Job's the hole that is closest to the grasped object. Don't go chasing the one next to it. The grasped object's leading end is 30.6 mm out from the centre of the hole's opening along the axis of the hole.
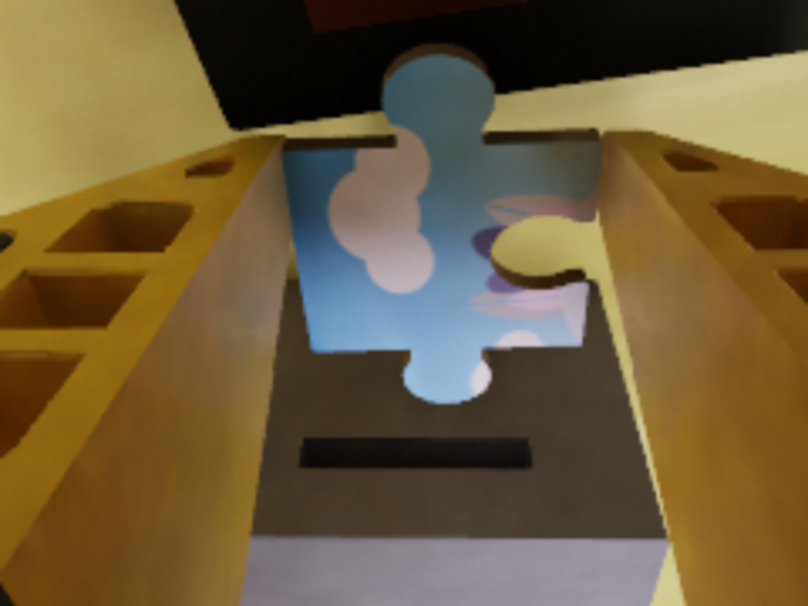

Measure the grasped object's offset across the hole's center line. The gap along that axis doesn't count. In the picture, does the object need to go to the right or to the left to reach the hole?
It needs to go to the left.
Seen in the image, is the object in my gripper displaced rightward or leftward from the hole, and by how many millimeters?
Rightward, 5.6 mm
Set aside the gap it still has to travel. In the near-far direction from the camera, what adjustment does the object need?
Move it farther from the camera.
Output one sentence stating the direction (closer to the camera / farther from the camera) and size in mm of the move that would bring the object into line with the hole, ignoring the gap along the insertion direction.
Move it 7.0 mm farther from the camera.
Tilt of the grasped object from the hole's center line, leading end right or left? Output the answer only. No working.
right
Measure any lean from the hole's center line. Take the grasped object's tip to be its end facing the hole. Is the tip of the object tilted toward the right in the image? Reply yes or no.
yes
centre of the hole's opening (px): [415, 453]
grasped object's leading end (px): [447, 395]
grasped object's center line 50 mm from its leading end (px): [440, 172]
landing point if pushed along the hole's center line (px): [444, 495]
